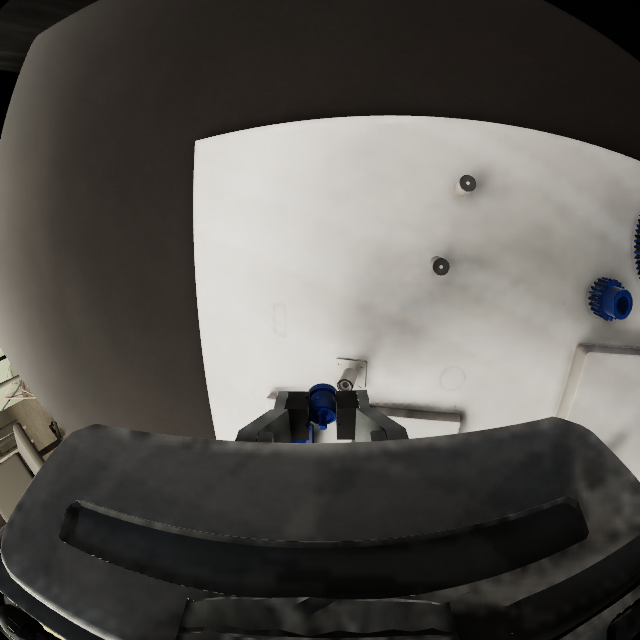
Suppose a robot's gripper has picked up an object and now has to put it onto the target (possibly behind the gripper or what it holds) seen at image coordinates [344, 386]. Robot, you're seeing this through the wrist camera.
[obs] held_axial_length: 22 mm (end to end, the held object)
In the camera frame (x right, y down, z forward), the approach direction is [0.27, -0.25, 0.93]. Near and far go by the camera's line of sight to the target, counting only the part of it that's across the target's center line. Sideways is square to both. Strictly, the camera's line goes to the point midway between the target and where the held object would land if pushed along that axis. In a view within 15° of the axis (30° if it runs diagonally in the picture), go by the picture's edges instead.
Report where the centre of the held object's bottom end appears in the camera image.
[322, 393]
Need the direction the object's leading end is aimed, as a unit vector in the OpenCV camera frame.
[0.01, -0.51, 0.86]
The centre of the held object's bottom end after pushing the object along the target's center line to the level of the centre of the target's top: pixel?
[328, 384]
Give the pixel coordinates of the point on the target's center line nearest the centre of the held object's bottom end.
[340, 396]
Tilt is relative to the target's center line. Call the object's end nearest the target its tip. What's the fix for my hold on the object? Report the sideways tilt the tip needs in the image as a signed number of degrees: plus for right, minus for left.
19°
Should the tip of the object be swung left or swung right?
It should be swung right.
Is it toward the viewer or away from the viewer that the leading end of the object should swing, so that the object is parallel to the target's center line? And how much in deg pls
9° away
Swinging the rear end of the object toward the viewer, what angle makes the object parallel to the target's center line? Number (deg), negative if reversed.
9
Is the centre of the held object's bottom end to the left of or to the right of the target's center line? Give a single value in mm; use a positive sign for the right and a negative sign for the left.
-8.3
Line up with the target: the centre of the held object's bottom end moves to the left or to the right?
Right
